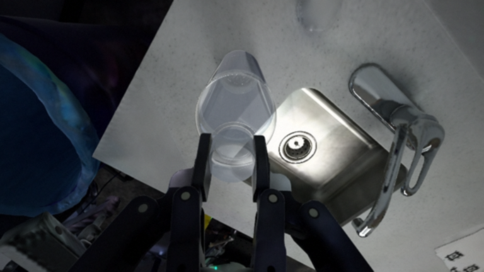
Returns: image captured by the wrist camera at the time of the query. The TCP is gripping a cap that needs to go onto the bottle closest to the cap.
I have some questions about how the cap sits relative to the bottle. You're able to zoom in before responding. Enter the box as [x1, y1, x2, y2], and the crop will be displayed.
[190, 110, 290, 210]
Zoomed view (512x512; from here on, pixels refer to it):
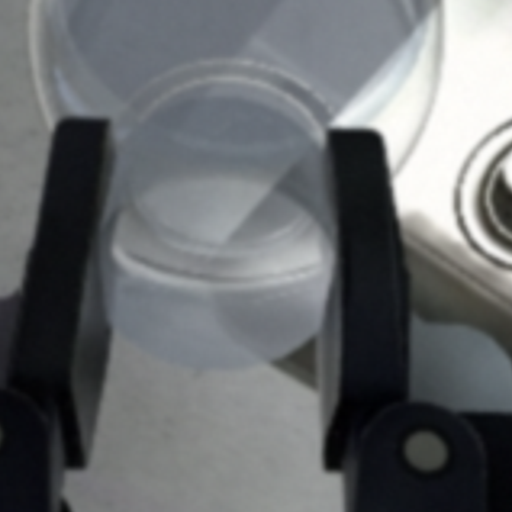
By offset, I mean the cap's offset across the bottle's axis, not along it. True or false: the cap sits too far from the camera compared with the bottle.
True
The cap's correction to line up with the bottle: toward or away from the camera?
Toward
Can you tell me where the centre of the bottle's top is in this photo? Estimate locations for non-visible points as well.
[227, 181]
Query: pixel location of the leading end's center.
[220, 196]
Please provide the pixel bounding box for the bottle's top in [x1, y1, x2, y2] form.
[101, 66, 352, 282]
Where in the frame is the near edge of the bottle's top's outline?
[235, 66]
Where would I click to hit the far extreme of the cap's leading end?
[214, 285]
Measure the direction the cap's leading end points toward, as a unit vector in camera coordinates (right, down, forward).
[-0.01, -0.50, 0.87]
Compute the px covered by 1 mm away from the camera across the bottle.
6.5
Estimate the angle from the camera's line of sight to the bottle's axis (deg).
30.8
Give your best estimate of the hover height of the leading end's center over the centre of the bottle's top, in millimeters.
0.9
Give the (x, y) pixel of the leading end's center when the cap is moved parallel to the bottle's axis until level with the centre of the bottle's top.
[220, 192]
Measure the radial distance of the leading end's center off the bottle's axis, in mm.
1.9
